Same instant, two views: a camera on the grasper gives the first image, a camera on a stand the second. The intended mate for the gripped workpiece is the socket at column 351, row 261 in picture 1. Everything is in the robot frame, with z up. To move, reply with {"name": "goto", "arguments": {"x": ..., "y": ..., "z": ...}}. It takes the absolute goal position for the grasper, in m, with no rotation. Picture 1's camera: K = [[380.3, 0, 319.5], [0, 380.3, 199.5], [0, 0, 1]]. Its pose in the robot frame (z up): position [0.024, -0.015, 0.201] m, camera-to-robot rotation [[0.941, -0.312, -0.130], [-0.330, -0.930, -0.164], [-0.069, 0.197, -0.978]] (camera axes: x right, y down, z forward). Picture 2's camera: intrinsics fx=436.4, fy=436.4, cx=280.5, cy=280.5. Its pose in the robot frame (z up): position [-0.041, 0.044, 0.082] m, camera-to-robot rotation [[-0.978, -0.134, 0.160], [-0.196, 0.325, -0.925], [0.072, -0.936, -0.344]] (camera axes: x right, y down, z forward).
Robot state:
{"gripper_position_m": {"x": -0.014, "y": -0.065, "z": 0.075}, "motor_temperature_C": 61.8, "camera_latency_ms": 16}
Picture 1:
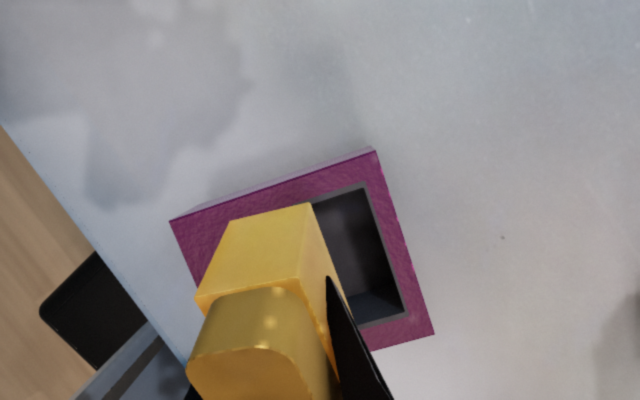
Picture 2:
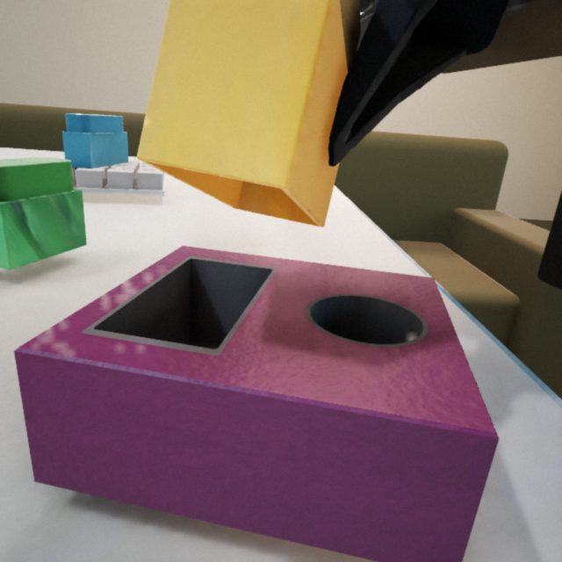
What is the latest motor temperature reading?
61.8 C
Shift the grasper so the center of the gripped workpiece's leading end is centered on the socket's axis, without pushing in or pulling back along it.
{"name": "goto", "arguments": {"x": 0.005, "y": -0.078, "z": 0.075}}
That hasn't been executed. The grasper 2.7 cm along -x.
{"name": "goto", "arguments": {"x": -0.041, "y": -0.065, "z": 0.075}}
